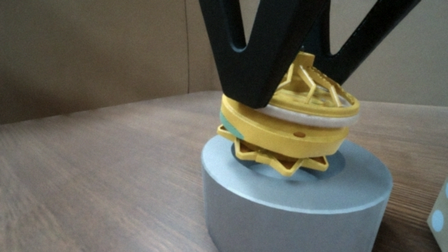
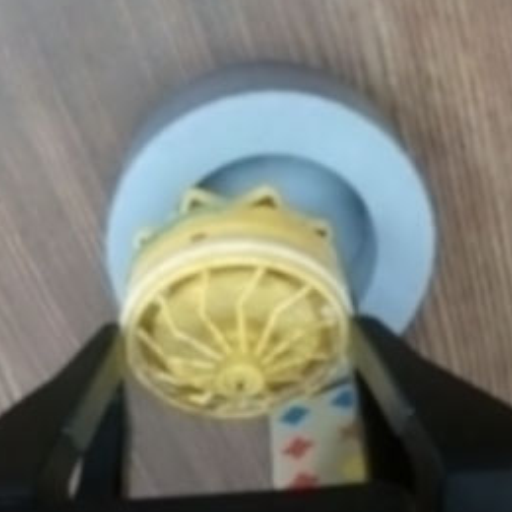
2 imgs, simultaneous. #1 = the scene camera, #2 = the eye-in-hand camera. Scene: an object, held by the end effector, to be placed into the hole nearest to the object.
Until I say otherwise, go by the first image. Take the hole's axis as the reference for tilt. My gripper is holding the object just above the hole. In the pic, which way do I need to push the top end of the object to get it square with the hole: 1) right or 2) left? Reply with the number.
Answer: 2
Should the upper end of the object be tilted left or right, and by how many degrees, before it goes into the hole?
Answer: Left, 13 degrees
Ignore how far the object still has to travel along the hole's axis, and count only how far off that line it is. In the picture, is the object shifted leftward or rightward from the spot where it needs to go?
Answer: It's shifted leftward.
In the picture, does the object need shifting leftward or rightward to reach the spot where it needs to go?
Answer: It needs shifting rightward.
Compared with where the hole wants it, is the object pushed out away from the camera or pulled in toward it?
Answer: Pulled in
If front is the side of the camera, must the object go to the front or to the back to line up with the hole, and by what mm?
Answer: To the back, 7 mm.
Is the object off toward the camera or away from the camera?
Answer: toward the camera
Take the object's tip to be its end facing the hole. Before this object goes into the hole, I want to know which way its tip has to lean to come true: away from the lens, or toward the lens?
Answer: Toward the lens
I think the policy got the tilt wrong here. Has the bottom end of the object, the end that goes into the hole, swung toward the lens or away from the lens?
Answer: away
